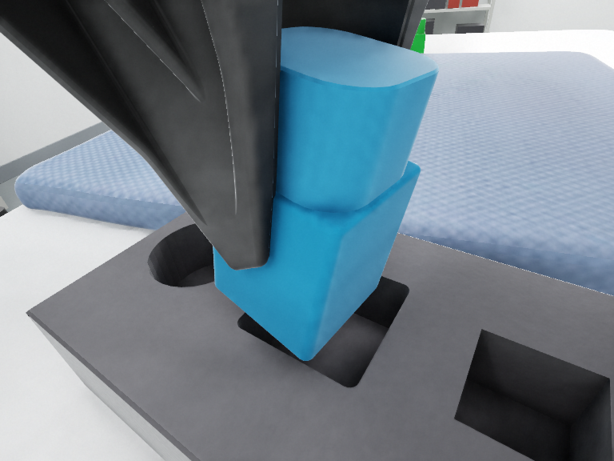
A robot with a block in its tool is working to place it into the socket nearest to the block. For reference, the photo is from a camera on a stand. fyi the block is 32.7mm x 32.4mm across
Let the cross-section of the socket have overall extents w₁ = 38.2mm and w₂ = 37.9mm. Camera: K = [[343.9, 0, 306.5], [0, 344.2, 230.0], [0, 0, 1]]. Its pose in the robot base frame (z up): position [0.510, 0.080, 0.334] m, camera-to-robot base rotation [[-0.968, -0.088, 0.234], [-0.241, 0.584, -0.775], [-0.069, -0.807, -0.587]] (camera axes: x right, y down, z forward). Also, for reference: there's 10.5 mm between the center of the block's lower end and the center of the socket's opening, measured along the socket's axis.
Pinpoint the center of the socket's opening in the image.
(325, 305)
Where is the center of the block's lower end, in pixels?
(298, 284)
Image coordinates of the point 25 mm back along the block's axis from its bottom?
(311, 212)
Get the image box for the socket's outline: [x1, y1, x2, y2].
[233, 249, 412, 391]
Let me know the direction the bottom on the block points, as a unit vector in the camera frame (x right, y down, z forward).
[-0.13, 0.74, 0.66]
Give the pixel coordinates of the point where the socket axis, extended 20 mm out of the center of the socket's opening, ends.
(322, 252)
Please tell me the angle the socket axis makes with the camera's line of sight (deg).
42
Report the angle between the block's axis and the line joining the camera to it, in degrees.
40
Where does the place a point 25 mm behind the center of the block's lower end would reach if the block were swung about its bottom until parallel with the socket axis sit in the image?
(289, 206)
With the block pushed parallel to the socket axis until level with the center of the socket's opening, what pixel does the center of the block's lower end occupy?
(301, 310)
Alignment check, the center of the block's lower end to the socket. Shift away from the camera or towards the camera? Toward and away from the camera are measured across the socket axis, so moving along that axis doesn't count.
away
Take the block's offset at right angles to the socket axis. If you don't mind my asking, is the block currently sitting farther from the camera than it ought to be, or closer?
closer
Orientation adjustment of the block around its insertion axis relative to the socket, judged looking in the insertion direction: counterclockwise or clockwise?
counterclockwise
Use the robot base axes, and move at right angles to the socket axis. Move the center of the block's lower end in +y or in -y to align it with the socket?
-y
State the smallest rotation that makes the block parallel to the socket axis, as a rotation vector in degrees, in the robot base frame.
[3, 12, 0]
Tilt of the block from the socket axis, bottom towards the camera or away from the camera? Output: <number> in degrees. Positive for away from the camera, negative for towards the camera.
+6
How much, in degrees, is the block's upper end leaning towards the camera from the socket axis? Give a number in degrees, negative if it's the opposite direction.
+6
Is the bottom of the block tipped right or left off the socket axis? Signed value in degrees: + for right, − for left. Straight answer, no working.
-11
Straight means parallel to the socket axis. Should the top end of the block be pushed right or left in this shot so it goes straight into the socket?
Left.
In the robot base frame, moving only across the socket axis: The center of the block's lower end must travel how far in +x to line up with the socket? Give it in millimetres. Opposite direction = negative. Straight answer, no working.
-6
